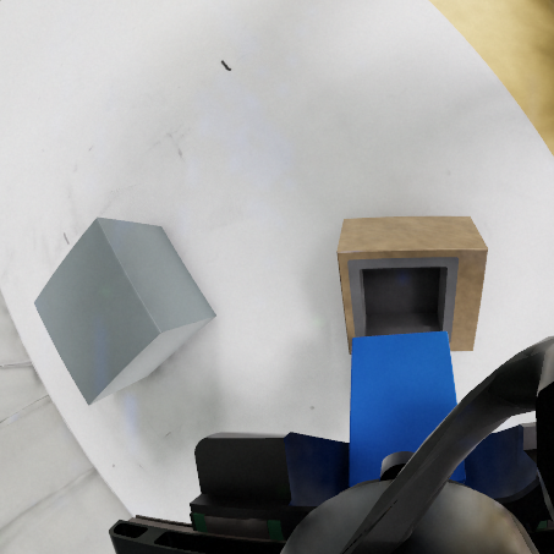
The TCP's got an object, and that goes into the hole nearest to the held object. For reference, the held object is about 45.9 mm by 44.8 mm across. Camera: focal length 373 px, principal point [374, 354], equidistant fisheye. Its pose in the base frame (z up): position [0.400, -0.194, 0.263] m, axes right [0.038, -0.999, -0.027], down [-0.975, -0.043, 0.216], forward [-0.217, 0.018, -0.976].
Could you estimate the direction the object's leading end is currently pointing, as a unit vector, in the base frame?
[0.69, 0.05, -0.72]
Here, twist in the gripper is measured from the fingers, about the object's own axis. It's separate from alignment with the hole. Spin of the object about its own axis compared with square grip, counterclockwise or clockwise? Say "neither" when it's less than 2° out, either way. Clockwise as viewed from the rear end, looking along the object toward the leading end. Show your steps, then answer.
Across its leading end, its midline runs from [358, 363] to [445, 357]
Square in the fingers, that would run from [358, 362] to [445, 357]
So it's rolled about 1° counterclockwise
Final answer: neither
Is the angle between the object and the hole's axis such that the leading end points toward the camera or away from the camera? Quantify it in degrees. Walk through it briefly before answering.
If it were straight, the object would be seen about 44° from end-on
It's seen about 57° from end-on
Its rear end leans 57 - 44 = 13° away from the camera, so its leading end points toward the camera
Final answer: 13° toward
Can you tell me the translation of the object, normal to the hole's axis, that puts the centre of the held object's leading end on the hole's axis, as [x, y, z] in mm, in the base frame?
[12.3, -1.4, 7.1]
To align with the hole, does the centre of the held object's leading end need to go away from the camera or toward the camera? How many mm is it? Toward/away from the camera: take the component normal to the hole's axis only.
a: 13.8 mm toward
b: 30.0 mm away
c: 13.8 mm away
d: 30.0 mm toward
a
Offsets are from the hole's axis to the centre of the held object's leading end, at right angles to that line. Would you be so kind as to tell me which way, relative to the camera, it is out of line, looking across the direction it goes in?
Away from the camera
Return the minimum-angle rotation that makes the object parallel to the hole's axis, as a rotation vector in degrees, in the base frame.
[-1, 14, 0]
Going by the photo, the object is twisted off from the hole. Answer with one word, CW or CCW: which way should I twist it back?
CW
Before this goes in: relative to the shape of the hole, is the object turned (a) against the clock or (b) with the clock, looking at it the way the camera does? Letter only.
a
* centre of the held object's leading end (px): [402, 360]
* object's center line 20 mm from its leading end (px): [403, 394]
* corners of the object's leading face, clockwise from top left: [351, 337], [447, 330], [443, 379], [364, 384]
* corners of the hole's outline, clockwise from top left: [358, 269], [447, 266], [442, 336], [364, 338]
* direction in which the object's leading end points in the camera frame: [-0.01, -0.83, 0.55]
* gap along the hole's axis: 29.3 mm
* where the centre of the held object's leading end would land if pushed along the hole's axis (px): [399, 324]
